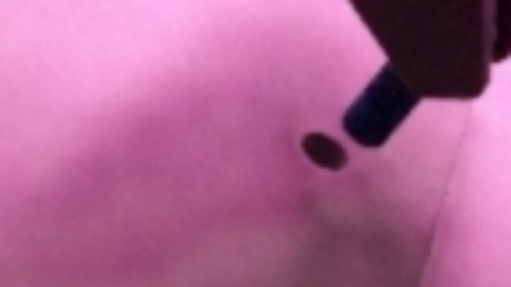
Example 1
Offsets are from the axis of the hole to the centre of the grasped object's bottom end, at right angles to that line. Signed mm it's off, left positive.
-3.4 mm
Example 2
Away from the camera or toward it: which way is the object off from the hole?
toward
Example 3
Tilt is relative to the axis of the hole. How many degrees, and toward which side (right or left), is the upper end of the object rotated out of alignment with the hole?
7° to the right
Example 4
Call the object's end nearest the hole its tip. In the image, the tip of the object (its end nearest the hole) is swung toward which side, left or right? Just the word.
left
